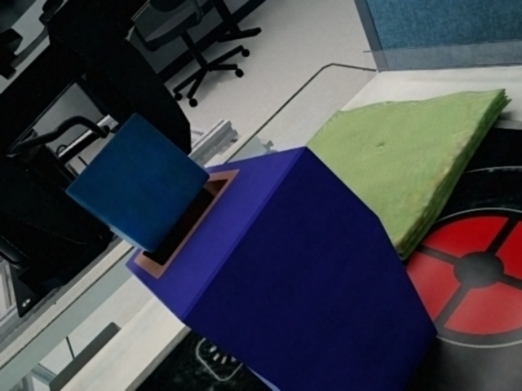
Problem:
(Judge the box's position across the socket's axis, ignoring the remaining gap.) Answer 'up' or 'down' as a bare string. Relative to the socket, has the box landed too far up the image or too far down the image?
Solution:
down
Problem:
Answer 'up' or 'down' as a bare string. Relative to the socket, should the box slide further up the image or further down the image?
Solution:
up
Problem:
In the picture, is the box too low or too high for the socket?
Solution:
It's too low in the picture.
